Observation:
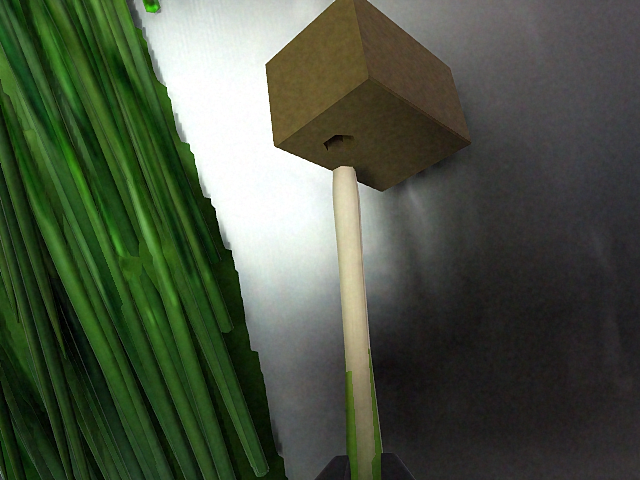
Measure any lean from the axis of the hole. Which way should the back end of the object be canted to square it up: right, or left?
It should be canted right.
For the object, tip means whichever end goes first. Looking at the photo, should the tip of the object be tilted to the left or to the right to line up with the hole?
To the left.
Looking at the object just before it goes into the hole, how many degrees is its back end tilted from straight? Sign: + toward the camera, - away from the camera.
-4°
